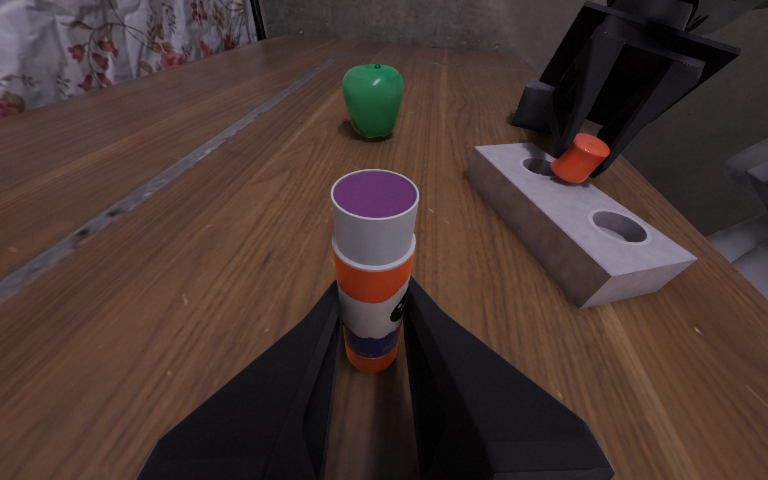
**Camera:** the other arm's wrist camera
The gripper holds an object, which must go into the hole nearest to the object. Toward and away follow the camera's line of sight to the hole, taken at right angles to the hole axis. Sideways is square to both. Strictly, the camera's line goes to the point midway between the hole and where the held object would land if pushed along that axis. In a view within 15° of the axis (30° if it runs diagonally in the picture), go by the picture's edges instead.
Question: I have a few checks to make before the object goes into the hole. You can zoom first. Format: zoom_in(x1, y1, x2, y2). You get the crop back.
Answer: zoom_in(490, 60, 660, 230)
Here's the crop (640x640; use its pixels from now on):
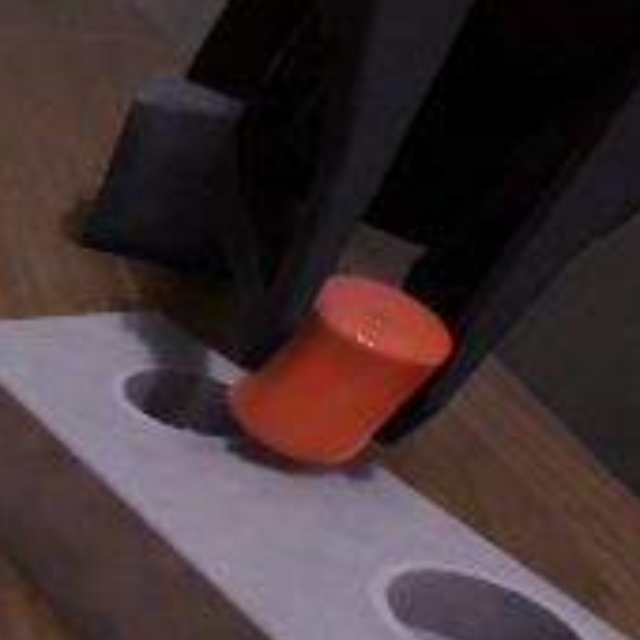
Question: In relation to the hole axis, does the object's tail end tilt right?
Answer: yes
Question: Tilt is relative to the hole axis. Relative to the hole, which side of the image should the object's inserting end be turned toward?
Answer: Right
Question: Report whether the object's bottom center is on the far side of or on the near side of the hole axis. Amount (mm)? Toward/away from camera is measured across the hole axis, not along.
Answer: near side, 6.5 mm
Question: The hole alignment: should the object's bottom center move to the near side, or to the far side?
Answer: far side
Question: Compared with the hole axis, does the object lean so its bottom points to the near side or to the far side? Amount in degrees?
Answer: far side, 5 degrees
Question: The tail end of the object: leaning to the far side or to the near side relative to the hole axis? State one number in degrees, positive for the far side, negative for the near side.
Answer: -5
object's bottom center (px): x=290, y=419
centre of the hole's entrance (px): x=193, y=401
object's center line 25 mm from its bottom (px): x=383, y=315
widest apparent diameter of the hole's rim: 149 px
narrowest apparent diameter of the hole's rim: 58 px
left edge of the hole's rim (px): x=124, y=380
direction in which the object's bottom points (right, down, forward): [-0.15, 0.57, 0.81]
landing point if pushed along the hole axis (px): x=277, y=441
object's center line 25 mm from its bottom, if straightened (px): x=358, y=302
